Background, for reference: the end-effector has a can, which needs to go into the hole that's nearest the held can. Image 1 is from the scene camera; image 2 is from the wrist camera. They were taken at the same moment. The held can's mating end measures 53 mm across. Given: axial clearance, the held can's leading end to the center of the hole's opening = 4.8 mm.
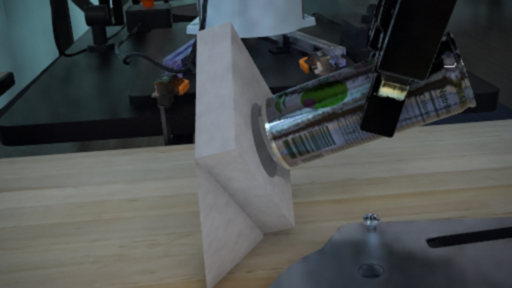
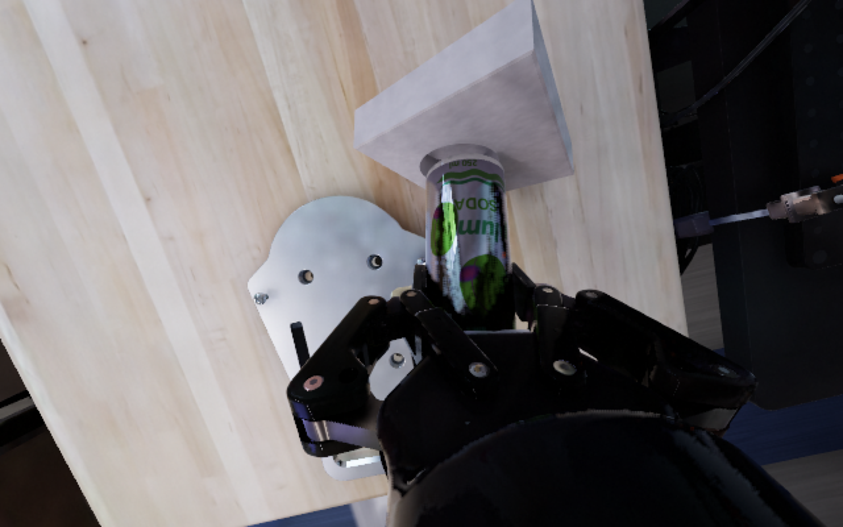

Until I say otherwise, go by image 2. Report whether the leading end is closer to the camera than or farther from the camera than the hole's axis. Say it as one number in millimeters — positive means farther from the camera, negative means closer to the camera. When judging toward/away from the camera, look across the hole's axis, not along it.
-0.2
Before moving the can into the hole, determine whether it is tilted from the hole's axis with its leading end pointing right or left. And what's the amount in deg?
Left, 1°
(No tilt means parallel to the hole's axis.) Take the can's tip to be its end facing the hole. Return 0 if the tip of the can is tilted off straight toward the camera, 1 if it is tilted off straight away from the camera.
1
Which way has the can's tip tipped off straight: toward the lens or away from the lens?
Away from the lens, by 6°.
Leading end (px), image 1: (271, 135)
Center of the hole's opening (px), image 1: (264, 140)
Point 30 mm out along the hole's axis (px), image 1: (305, 130)
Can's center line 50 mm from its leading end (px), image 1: (337, 112)
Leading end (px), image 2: (463, 172)
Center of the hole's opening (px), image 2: (458, 167)
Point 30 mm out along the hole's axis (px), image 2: (459, 208)
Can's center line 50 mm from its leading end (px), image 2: (466, 241)
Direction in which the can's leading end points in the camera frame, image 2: [0.01, -0.97, 0.23]
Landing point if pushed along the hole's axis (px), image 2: (463, 166)
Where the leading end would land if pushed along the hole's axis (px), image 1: (265, 137)
